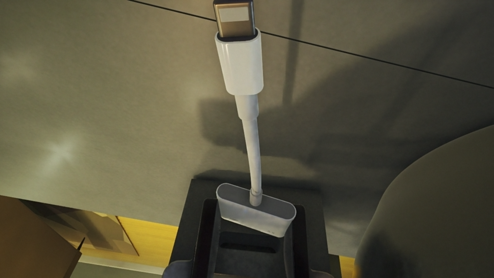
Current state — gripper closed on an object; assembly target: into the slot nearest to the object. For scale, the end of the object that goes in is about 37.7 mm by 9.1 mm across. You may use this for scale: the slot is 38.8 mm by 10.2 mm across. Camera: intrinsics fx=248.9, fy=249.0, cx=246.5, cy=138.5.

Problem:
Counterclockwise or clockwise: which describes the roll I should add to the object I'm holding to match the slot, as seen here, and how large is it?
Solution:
Counterclockwise, 13°.
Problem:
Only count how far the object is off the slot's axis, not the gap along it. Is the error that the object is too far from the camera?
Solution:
Yes
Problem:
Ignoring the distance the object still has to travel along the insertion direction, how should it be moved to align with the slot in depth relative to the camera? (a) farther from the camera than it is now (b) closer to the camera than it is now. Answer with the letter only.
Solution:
b
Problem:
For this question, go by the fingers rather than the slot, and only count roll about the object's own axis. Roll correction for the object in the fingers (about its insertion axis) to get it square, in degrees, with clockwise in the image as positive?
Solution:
-14°
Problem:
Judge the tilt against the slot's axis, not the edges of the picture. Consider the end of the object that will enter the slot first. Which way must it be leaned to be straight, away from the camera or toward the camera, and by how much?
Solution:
Toward the camera, 3°
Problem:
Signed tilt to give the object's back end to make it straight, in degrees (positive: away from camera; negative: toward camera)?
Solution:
+3°
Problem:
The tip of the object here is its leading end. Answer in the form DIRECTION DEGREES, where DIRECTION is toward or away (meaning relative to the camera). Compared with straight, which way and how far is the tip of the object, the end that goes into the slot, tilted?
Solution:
away 3
